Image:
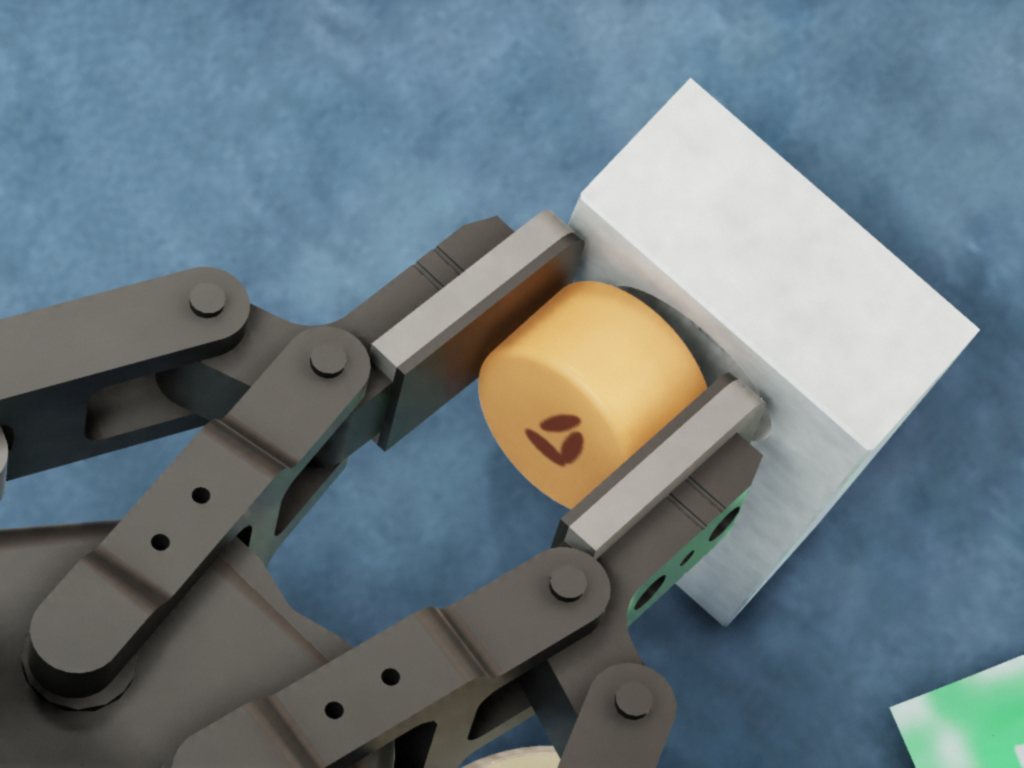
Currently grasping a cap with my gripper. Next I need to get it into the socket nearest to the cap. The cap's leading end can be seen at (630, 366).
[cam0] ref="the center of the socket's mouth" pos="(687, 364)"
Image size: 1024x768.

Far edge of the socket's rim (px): (664, 388)
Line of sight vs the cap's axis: 57 degrees
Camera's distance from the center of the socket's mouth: 54.5 cm
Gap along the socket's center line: 6.4 mm
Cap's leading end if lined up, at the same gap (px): (659, 394)
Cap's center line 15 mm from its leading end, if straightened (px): (563, 438)
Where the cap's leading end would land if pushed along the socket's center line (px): (658, 336)

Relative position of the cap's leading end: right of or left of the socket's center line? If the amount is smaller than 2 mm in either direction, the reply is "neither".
Left

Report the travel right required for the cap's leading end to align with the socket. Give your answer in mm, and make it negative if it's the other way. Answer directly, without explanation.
+5.9

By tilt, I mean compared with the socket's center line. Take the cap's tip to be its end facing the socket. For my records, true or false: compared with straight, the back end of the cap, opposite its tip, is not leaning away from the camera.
True

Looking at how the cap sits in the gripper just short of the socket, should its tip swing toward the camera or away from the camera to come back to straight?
Its tip should swing 15° toward the camera.
